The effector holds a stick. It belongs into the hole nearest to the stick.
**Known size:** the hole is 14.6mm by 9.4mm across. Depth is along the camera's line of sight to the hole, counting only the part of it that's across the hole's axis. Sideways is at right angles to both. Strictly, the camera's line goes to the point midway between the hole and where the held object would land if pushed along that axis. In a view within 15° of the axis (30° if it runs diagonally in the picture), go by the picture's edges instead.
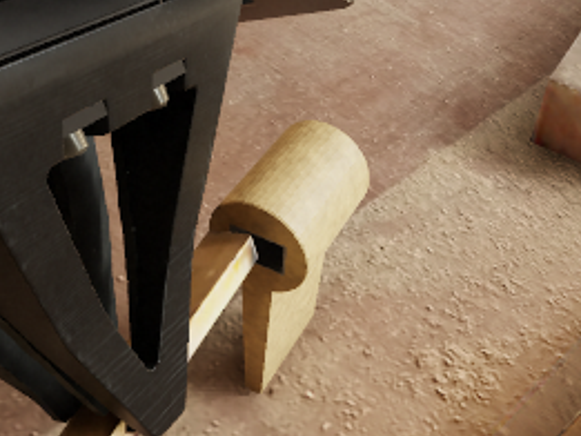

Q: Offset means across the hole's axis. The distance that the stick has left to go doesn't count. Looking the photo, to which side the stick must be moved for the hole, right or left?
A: Right
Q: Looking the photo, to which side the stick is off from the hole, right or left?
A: Left
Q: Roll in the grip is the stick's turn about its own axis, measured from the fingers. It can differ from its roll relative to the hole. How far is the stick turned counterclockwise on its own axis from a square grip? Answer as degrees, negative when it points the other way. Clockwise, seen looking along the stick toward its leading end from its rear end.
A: -5
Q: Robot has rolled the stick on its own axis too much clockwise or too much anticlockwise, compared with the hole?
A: anticlockwise
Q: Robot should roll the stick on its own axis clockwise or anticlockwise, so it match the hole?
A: clockwise
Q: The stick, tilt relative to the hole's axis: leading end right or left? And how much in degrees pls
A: Left, 3 degrees
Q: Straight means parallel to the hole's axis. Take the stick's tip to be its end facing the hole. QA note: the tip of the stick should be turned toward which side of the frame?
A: Right
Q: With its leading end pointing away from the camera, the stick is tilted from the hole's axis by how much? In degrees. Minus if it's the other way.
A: +3
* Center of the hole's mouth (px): [257, 249]
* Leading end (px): [234, 242]
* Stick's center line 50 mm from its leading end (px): [132, 389]
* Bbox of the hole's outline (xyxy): [231, 225, 284, 273]
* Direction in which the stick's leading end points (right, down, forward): [0.31, -0.72, 0.62]
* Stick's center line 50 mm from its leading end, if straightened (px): [116, 386]
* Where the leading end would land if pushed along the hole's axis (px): [239, 236]
